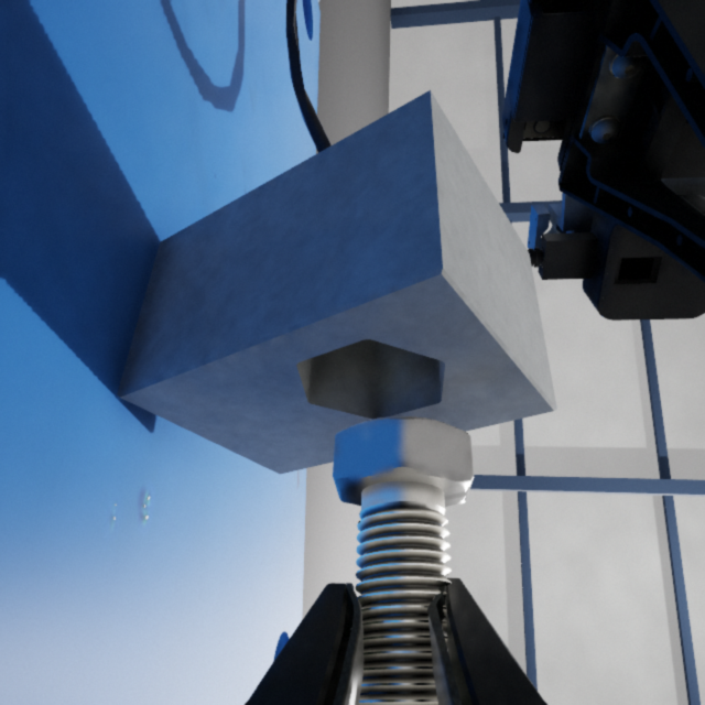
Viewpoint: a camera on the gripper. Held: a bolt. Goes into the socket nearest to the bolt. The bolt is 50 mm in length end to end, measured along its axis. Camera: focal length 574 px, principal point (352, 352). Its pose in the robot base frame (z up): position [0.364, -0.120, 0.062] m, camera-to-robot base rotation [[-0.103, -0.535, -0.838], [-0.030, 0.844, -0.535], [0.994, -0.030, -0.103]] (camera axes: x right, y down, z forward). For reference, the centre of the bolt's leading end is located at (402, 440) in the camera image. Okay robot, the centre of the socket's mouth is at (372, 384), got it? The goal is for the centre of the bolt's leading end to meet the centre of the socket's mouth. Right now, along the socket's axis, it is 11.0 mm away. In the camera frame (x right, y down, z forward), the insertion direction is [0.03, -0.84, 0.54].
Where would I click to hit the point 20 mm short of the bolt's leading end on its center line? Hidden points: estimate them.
(403, 551)
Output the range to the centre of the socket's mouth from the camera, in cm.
11.2 cm
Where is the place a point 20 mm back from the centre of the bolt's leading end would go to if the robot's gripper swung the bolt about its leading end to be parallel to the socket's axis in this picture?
(404, 551)
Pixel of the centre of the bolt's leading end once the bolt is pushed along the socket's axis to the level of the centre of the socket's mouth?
(401, 388)
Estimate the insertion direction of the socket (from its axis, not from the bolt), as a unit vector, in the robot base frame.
[0.00, -1.00, 0.00]
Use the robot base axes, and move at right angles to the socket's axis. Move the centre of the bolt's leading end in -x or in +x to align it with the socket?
+x
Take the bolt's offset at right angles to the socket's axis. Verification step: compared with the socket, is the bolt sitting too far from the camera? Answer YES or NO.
YES
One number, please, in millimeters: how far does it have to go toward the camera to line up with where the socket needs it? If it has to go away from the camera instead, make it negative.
+1.9 mm
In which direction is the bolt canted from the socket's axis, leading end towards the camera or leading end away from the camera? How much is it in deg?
1° towards
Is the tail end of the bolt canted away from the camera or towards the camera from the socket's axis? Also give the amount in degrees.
1° away
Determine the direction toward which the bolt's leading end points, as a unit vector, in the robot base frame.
[0.03, -1.00, 0.01]
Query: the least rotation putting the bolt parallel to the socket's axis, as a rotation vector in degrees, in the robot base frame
[0, 0, -1]
